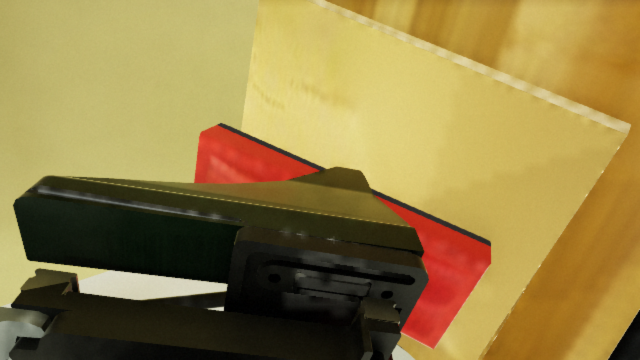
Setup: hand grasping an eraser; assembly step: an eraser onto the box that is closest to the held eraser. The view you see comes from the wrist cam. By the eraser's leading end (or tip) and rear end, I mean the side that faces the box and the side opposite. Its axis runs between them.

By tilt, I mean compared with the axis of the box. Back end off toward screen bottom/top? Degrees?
Toward screen bottom, 18°
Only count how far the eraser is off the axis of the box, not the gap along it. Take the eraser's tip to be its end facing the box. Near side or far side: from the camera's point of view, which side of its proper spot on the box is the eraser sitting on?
Near side
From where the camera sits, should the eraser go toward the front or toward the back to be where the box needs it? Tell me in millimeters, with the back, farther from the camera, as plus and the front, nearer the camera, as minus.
+12 mm
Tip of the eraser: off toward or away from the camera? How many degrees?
Away, 12°
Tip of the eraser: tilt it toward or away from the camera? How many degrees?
Toward, 12°
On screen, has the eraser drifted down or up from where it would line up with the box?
Down
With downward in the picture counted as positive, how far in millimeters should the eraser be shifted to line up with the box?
-24 mm
